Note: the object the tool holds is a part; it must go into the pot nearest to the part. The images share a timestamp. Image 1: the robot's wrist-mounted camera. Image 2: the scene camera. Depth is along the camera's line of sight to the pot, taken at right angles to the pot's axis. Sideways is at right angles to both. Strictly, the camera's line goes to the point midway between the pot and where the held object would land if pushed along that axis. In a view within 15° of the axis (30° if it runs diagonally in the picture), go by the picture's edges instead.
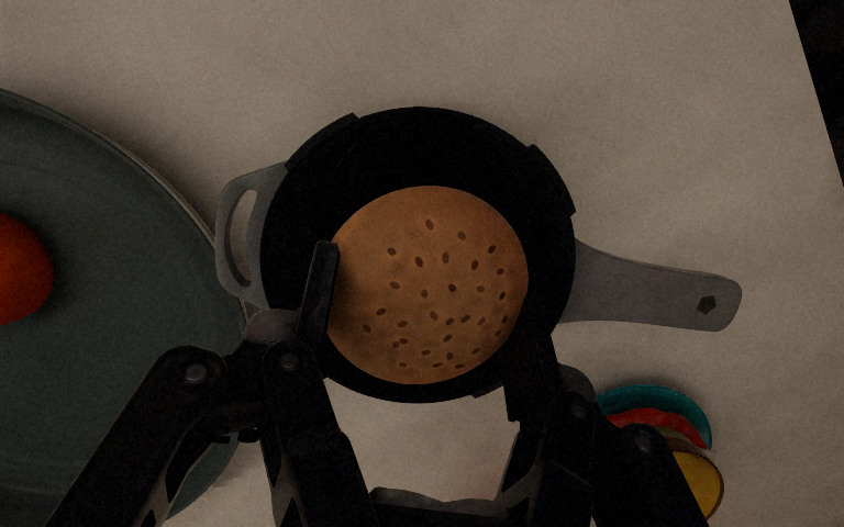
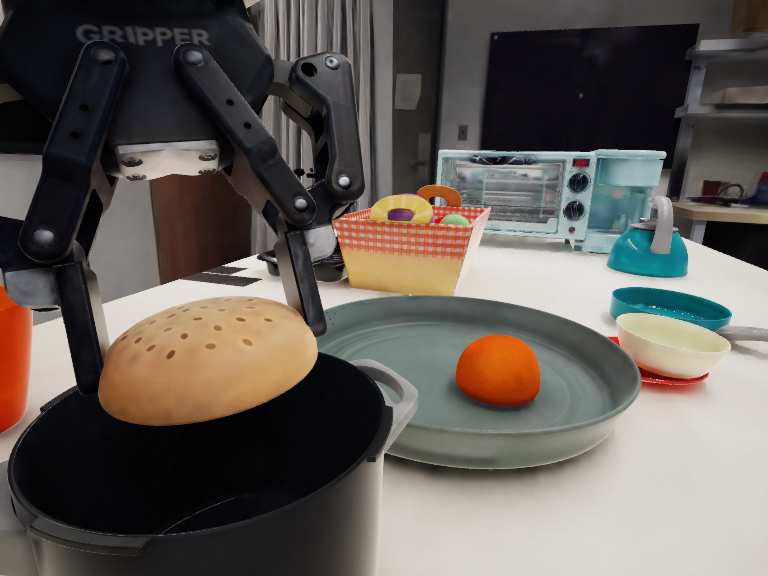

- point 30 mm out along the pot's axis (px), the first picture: (422, 305)
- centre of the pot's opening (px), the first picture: (419, 271)
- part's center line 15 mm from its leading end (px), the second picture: (209, 326)
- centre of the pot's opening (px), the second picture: (220, 408)
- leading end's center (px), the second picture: (217, 369)
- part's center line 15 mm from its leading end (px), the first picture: (427, 305)
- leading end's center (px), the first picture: (422, 284)
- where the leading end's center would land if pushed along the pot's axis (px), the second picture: (220, 410)
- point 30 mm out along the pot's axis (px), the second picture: (215, 325)

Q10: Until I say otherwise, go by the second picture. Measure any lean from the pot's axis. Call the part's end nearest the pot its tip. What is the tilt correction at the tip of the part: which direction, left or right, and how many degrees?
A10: Left, 5°
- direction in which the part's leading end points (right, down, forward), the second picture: [0.06, 0.96, 0.26]
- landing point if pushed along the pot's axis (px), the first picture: (421, 268)

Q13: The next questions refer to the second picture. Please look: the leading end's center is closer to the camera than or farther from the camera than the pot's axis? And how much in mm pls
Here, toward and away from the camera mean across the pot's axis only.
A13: 1 mm closer

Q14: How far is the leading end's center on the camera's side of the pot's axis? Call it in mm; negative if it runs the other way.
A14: 1

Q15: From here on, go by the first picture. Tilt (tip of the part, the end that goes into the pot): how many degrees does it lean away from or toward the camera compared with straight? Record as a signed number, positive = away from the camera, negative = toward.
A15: -3°

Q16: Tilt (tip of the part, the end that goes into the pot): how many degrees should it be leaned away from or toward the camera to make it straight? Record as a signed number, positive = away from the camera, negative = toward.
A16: 3°
